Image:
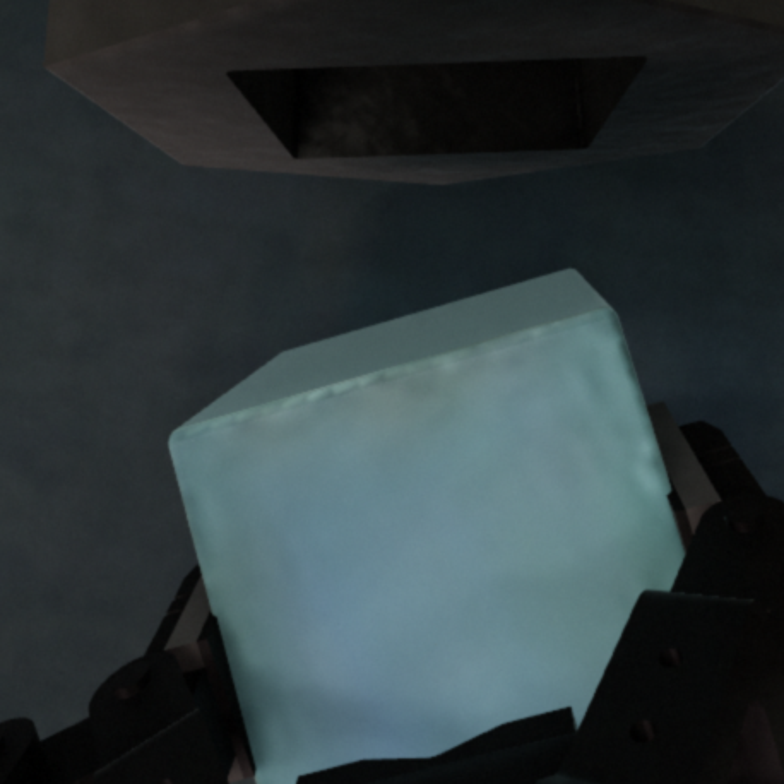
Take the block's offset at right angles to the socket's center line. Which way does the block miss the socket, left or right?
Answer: left

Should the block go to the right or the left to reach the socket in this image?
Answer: The right

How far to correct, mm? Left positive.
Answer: -7 mm

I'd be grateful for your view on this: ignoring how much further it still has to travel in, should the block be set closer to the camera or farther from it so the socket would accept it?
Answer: farther

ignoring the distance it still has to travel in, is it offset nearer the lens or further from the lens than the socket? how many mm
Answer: nearer the lens, 5 mm

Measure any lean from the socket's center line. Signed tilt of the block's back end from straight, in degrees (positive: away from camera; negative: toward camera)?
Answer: +9°

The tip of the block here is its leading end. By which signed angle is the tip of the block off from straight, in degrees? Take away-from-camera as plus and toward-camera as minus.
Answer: -9°

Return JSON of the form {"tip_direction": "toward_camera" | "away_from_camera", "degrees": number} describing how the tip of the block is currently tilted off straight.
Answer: {"tip_direction": "toward_camera", "degrees": 9}

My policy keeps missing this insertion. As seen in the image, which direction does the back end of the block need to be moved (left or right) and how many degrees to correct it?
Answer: Left, 15 degrees
